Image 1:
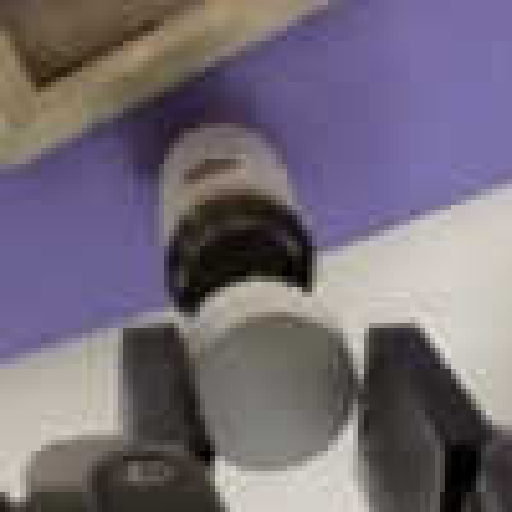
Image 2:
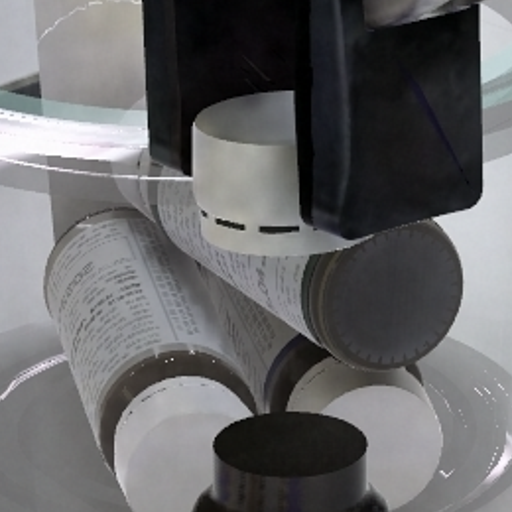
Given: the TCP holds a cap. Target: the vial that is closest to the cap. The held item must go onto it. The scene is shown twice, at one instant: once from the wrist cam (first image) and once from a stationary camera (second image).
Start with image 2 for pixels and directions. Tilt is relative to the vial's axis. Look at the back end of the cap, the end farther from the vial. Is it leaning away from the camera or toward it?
Away
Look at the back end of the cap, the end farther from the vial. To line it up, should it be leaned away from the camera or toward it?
Toward it
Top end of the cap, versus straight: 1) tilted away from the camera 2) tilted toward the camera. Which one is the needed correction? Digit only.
2
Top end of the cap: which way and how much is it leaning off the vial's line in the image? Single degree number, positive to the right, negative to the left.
-2°
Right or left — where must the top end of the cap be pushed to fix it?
It must be pushed to the right.
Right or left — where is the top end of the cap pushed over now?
It is pushed over to the left.
